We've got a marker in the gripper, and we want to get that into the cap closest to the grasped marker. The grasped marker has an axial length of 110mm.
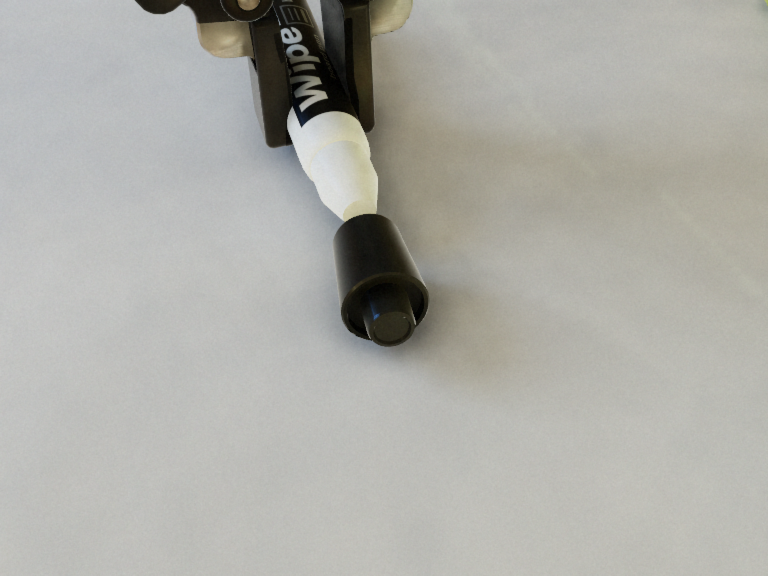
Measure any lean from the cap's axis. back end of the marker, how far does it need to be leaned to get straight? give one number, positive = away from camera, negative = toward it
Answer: +4.7°
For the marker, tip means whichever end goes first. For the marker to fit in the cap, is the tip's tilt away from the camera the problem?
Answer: Yes
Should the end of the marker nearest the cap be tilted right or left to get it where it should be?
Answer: left
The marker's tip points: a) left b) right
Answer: b
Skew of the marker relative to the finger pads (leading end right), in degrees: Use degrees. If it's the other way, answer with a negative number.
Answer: -0.2
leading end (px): (359, 213)
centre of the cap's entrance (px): (366, 241)
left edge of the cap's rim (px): (334, 250)
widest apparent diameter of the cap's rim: 65 px
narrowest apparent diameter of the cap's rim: 51 px
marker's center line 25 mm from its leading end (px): (333, 149)
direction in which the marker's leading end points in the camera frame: [0.27, 0.67, -0.69]
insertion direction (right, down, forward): [0.19, 0.63, -0.75]
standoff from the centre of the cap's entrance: 10.4 mm
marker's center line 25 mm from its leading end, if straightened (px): (342, 153)
